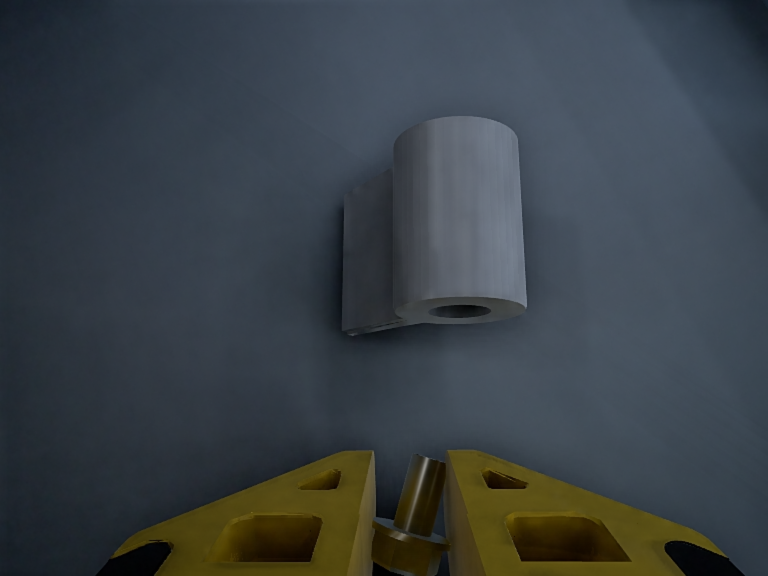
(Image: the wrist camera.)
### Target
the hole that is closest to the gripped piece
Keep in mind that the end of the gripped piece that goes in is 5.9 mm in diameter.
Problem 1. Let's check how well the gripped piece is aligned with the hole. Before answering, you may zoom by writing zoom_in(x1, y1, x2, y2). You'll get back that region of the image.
zoom_in(210, 156, 630, 576)
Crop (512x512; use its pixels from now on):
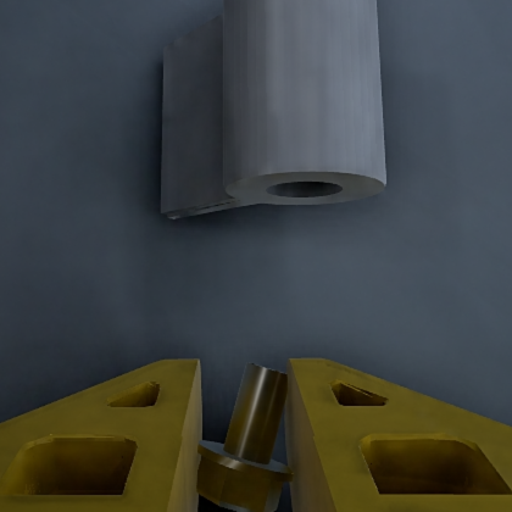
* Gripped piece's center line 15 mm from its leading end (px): [237, 489]
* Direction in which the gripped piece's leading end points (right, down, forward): [0.28, -0.93, 0.22]
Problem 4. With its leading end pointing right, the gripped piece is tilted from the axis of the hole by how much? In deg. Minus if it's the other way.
16.0
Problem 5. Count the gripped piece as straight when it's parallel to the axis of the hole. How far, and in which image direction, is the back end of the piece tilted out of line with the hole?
16.0° to the left
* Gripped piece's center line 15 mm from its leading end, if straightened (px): [271, 495]
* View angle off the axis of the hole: 77.9 degrees
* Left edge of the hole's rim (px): [265, 190]
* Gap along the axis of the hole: 22 mm
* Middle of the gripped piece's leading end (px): [269, 368]
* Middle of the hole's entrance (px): [304, 189]
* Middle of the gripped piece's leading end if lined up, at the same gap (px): [309, 370]
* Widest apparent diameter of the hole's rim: 77 px
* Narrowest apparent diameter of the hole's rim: 16 px
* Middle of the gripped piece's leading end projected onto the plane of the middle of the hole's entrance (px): [266, 202]
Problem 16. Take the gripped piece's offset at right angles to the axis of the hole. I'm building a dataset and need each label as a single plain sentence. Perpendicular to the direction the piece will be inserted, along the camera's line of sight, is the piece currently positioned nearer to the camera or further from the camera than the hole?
It is positioned further from the camera.
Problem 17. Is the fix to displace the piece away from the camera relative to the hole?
No
